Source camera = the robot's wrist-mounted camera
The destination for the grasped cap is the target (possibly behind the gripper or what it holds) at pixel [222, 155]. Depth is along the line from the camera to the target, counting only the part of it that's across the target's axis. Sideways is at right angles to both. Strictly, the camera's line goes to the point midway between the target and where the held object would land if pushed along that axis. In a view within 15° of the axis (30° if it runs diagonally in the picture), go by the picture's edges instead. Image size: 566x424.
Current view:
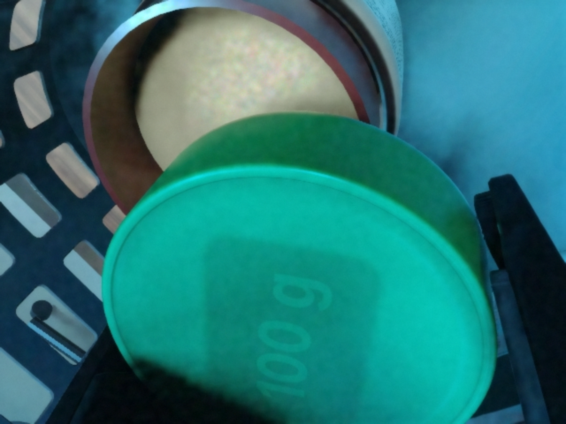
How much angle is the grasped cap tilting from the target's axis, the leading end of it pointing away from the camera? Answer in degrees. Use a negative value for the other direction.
2
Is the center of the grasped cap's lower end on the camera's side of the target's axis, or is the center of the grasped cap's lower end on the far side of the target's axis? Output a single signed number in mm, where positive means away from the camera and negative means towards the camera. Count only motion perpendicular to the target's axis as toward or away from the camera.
12
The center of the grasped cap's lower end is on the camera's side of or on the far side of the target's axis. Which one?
far side
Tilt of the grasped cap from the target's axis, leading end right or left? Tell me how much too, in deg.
right, 1°
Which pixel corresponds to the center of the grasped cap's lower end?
(306, 273)
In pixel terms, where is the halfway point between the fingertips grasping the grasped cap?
(298, 256)
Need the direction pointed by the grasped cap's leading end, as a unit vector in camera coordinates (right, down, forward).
[0.22, -0.50, 0.83]
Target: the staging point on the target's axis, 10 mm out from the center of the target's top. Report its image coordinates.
(205, 180)
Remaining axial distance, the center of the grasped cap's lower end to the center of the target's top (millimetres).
8 mm
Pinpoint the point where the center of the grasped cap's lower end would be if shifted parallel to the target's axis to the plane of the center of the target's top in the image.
(312, 249)
